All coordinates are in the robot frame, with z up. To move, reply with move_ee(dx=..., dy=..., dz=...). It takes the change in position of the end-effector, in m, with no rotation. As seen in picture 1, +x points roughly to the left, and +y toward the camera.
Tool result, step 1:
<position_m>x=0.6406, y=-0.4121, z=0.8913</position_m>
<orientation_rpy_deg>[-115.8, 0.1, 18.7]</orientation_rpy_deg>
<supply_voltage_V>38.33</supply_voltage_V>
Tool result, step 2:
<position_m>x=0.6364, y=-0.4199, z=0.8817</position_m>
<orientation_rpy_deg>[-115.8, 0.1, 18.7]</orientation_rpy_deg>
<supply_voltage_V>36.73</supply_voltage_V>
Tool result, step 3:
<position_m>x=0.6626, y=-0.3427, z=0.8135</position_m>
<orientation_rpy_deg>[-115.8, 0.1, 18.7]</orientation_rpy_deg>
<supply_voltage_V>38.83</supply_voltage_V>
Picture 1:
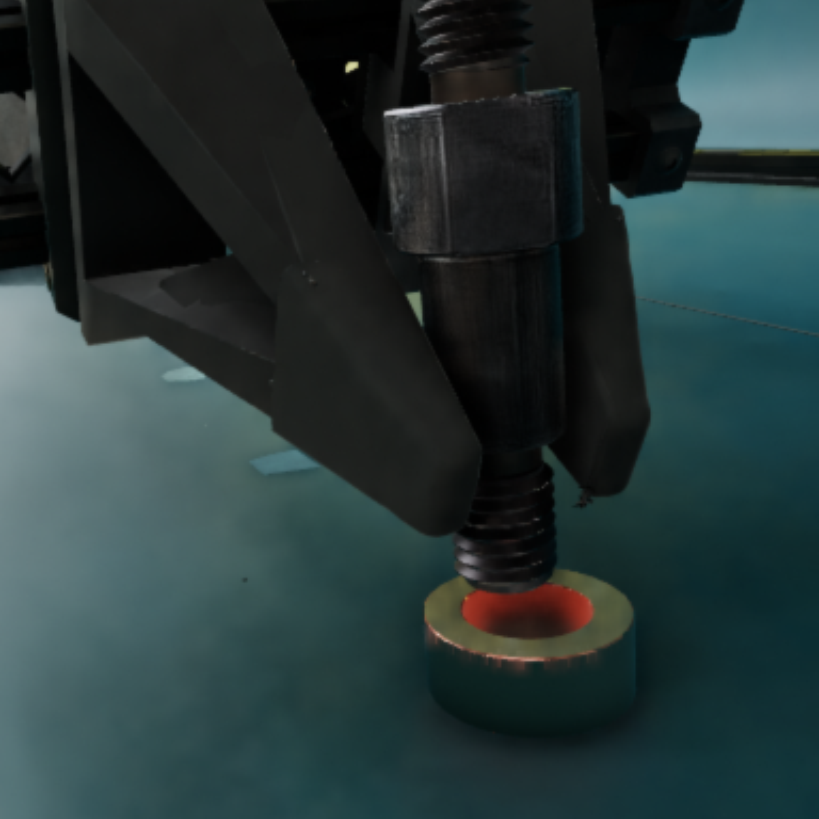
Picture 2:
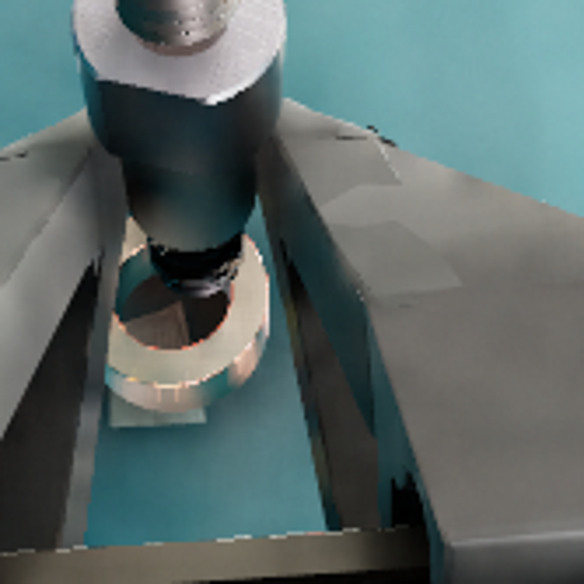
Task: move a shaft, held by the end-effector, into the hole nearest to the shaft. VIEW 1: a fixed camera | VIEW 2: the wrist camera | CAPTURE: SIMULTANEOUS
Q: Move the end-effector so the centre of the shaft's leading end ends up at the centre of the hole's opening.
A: move_ee(dx=-0.0029, dy=-0.0029, dz=-0.0060)
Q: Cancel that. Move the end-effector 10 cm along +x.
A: move_ee(dx=0.1000, dy=0.0000, dz=0.0000)
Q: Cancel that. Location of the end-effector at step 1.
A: x=0.6406, y=-0.4121, z=0.8913
